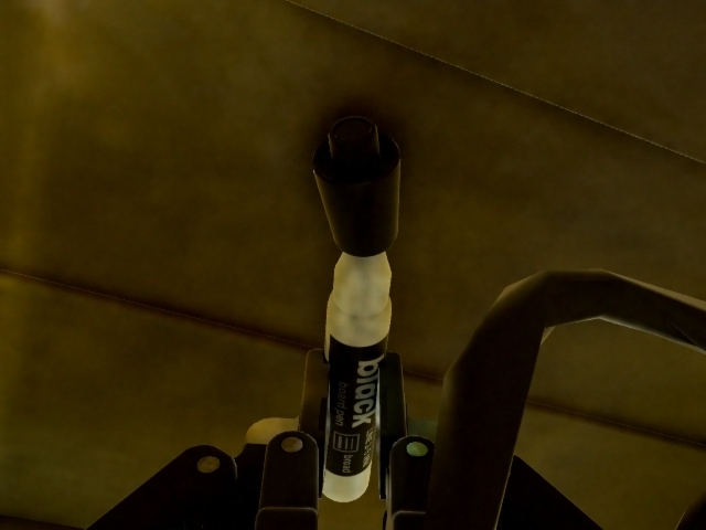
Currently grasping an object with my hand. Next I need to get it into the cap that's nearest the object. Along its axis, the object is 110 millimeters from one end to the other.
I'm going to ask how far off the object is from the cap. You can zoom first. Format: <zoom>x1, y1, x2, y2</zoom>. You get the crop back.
<zoom>250, 150, 490, 390</zoom>
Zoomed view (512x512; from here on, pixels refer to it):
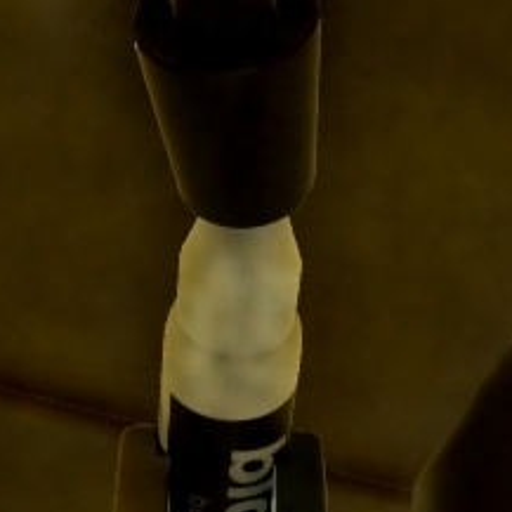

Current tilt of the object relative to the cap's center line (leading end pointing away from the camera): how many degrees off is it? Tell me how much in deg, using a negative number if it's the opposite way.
4.4

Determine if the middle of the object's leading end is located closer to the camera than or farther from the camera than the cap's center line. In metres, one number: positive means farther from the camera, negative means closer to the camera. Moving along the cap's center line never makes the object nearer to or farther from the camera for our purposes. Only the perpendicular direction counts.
-0.0004

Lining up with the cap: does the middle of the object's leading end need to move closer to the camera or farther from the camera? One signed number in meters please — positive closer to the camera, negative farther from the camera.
-0.0004

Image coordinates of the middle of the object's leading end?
(246, 196)

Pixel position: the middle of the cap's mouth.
(246, 178)

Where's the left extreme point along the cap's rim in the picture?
(181, 187)

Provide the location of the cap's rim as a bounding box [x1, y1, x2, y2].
[181, 134, 311, 226]

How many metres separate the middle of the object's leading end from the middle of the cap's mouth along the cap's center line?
0.0023 m

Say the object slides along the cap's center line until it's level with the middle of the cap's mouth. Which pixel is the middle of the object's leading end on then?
(245, 181)
